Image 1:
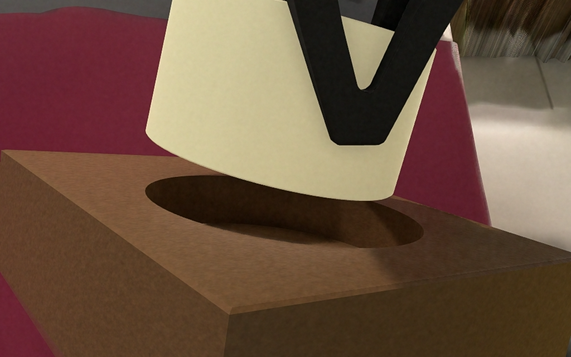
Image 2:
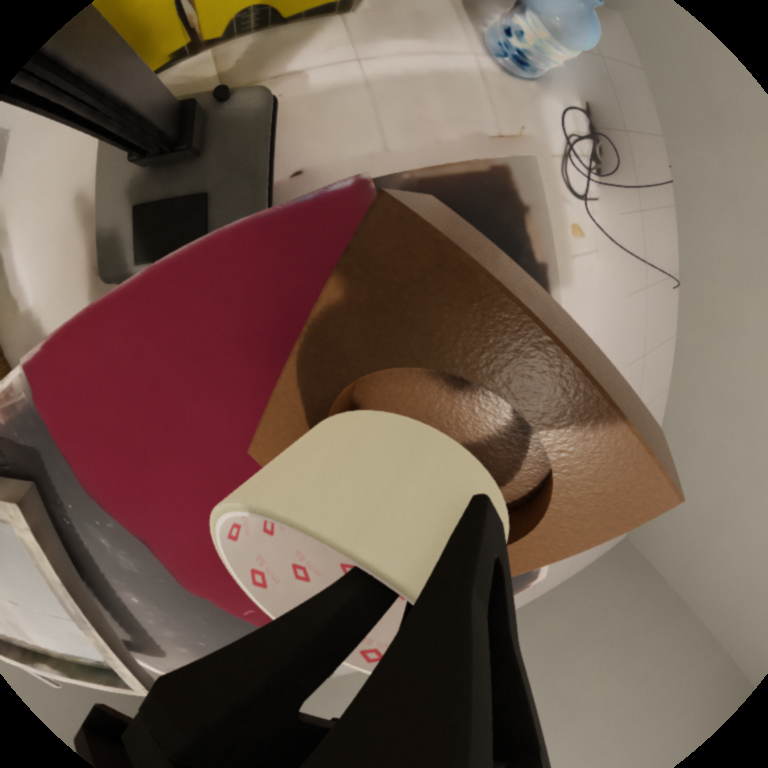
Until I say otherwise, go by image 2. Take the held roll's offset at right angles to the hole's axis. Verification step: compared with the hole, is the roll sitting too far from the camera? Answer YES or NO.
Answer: YES
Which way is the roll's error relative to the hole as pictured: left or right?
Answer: Left
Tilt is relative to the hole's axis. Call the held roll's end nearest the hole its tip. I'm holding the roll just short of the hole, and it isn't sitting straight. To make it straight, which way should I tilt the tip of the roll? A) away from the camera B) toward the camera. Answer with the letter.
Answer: B
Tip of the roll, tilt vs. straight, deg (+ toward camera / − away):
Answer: -6°
